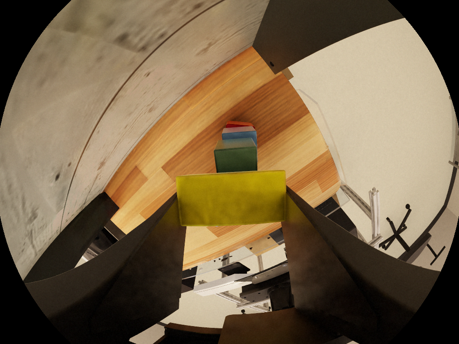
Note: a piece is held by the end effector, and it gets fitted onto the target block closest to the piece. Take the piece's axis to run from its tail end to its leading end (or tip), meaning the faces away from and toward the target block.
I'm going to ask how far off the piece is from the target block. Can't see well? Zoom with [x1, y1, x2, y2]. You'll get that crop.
[170, 120, 320, 270]
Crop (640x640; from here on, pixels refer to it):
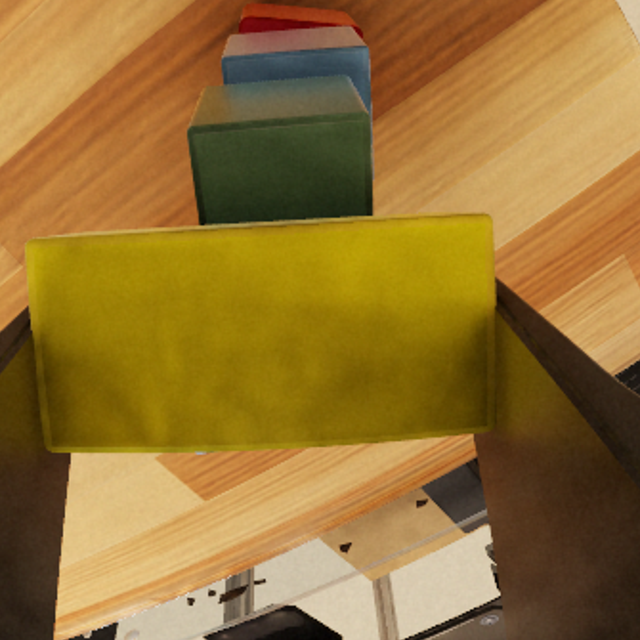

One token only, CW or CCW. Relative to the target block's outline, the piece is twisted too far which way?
CW

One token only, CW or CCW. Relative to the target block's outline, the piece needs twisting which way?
CCW

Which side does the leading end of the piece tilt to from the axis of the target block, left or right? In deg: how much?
Right, 0.2 degrees

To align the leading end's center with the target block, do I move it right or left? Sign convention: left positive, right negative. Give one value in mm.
-4

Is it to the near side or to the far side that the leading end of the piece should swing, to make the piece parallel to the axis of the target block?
Near side

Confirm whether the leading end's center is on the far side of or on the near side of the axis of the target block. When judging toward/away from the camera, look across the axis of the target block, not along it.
Far side
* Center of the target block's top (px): [285, 206]
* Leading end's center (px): [266, 309]
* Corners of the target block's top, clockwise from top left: [185, 129], [370, 113], [375, 276], [208, 289]
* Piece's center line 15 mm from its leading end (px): [264, 324]
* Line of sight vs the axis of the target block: 23.3 degrees
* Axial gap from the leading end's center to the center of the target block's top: 7 mm
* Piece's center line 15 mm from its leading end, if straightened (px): [266, 363]
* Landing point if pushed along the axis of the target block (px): [266, 288]
